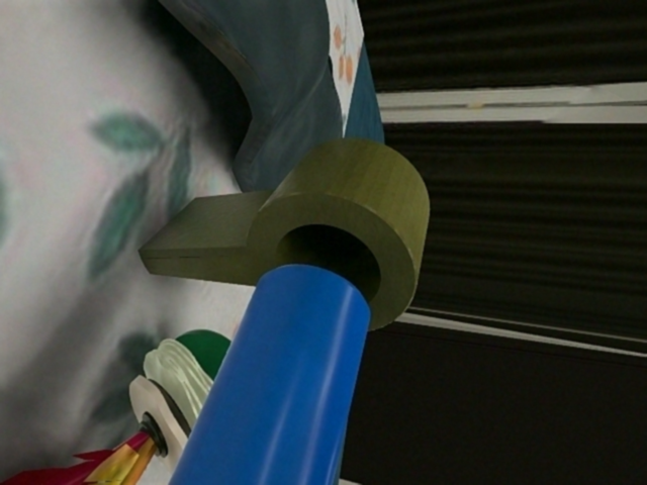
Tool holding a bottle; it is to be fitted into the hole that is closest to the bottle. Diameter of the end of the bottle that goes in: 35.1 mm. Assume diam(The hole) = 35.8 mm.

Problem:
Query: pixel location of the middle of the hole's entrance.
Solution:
(326, 270)

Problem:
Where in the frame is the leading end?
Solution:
(315, 296)

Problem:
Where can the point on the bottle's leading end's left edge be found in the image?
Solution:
(263, 277)

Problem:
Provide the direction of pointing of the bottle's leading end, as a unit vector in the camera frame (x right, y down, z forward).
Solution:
[0.26, -0.74, 0.62]

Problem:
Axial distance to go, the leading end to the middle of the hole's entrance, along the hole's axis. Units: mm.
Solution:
12 mm

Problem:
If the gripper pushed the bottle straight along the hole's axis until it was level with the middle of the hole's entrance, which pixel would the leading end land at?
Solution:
(326, 271)

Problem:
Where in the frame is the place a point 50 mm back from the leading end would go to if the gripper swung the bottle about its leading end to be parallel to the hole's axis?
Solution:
(242, 455)

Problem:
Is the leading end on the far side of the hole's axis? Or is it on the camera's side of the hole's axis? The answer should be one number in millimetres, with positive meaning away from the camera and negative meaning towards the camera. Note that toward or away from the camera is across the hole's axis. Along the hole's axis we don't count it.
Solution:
0

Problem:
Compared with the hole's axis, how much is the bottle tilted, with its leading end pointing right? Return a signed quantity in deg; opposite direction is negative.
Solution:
-5

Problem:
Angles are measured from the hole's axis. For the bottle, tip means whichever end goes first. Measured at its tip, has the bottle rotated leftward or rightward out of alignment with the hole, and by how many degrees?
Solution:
Leftward, 5°

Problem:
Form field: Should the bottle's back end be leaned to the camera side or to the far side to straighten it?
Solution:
The back end should be leaned 12° to the camera side.

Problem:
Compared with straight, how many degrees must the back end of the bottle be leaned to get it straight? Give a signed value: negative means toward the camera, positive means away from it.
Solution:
-12°
